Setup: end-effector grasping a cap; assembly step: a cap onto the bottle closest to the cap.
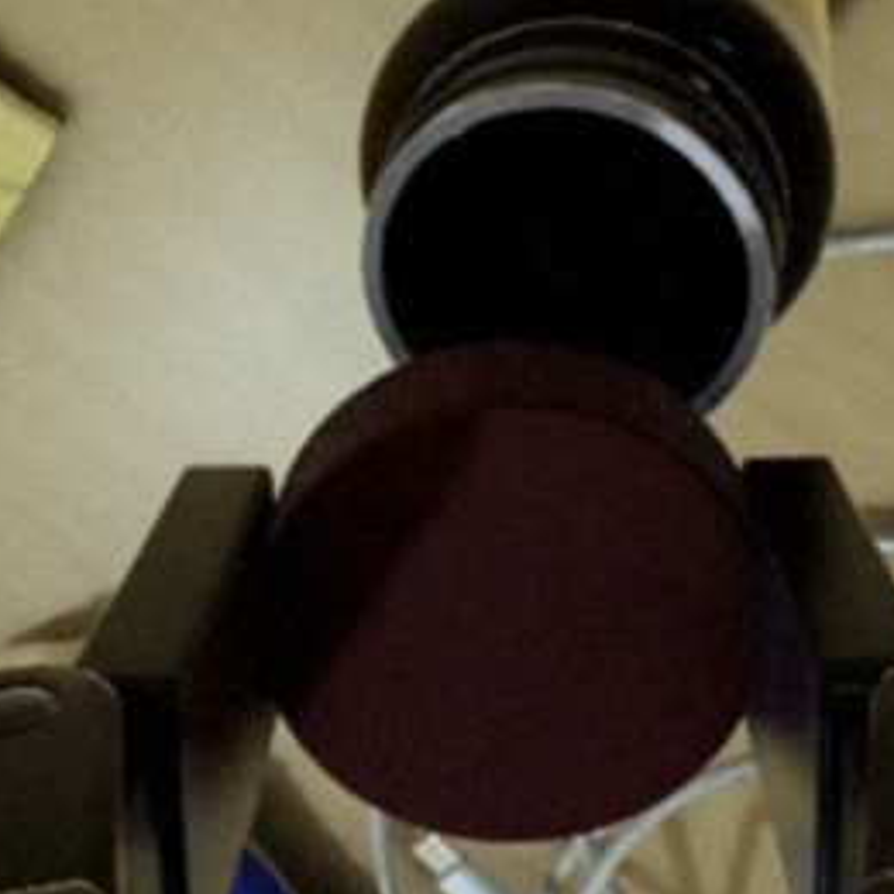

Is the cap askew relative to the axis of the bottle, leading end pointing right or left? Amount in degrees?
left, 7°
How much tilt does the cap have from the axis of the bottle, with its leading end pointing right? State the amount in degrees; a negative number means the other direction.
-7
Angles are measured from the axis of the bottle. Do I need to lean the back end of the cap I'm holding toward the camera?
No.
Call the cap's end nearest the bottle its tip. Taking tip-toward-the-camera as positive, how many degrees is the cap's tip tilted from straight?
-6 degrees
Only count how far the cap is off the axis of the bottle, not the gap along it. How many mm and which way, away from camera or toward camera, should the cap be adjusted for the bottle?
21.7 mm toward the camera.
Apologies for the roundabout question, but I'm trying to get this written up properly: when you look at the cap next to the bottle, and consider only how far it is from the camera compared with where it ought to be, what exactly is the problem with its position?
It's too far from the camera
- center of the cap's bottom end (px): [514, 561]
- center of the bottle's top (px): [562, 282]
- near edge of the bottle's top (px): [614, 92]
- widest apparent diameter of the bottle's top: 417 px
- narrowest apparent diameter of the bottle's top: 369 px
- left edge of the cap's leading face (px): [273, 510]
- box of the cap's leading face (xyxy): [269, 339, 756, 762]
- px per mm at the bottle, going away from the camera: 10.5
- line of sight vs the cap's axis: 33°
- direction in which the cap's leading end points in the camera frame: [-0.01, -0.32, 0.95]
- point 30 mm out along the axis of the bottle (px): [501, 485]
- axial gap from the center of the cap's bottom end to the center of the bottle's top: 9.5 mm
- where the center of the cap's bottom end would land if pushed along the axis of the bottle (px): [531, 496]
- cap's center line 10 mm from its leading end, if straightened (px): [493, 640]
